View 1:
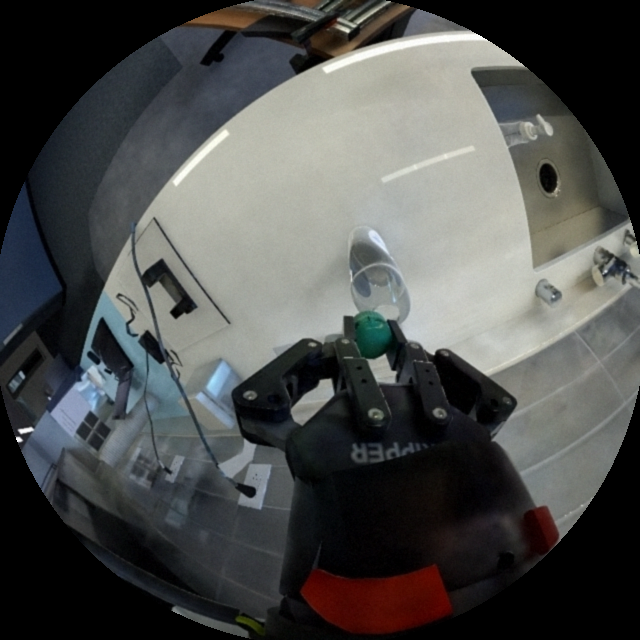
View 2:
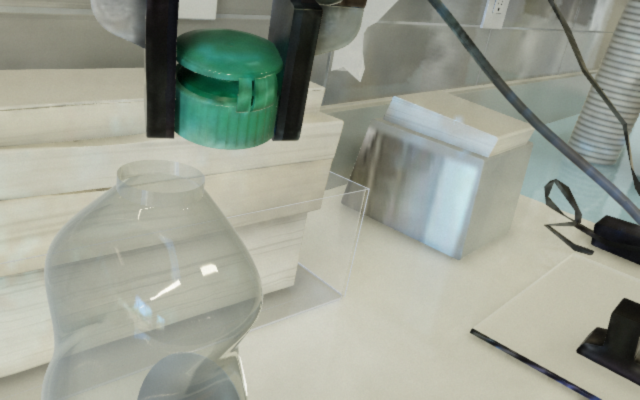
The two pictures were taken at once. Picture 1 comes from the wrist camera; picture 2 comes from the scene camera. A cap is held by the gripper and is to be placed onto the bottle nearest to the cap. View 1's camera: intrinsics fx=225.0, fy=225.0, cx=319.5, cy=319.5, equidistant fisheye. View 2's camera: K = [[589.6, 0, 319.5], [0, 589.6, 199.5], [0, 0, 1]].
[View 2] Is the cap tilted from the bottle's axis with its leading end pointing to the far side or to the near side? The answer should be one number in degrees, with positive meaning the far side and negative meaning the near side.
13
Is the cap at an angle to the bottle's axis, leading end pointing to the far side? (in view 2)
Yes
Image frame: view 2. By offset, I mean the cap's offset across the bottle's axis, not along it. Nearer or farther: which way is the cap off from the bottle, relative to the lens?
Farther
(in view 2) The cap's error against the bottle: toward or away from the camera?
Away
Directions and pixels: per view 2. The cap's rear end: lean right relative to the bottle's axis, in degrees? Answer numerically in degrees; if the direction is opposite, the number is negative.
-1
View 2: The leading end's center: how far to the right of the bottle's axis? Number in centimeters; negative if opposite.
1.5
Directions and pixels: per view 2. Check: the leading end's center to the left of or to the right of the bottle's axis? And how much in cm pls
1.5 cm right
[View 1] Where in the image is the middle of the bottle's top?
[385, 314]
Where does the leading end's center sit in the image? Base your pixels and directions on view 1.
[367, 328]
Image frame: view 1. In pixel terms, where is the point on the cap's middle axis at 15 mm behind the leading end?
[370, 337]
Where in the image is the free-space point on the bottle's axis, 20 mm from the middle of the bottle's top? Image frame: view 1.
[388, 328]
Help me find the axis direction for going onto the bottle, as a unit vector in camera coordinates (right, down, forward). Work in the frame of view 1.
[0.12, -0.56, 0.82]
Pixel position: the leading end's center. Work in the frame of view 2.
[223, 120]
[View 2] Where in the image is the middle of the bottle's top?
[160, 189]
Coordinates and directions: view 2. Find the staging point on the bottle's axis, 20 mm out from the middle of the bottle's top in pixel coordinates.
[165, 119]
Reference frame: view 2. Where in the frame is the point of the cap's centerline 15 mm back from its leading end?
[227, 70]
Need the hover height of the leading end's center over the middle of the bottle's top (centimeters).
2.0
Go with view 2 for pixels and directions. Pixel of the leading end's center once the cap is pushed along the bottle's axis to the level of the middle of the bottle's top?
[215, 188]
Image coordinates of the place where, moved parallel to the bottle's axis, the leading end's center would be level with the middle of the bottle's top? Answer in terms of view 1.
[366, 314]
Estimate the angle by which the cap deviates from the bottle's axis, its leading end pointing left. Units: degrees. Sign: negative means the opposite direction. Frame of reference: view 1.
7
